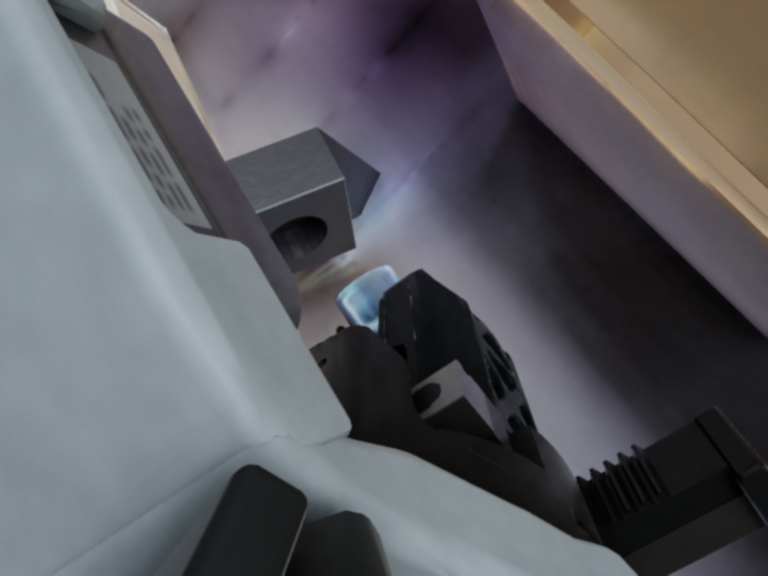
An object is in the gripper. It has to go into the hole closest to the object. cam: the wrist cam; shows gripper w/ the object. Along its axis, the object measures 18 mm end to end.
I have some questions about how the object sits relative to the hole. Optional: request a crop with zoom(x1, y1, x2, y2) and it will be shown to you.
zoom(210, 110, 440, 340)
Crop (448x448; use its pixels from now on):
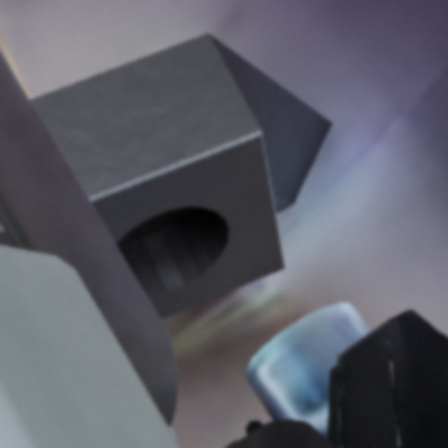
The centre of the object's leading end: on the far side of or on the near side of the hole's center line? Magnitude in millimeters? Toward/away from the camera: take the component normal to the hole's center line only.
5.0 mm to the near side
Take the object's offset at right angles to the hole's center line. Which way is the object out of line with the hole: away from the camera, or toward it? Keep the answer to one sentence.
It is out of line toward the camera.
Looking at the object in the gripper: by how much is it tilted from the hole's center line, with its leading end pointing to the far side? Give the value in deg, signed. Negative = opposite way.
-11
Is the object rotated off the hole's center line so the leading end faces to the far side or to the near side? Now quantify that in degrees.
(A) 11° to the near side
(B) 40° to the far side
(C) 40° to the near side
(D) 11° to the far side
A
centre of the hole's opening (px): (168, 252)
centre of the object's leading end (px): (298, 342)
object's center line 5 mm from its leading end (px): (319, 372)
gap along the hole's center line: 25.7 mm
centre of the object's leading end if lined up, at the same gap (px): (234, 393)
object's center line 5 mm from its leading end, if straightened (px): (313, 372)
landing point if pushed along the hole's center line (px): (226, 202)
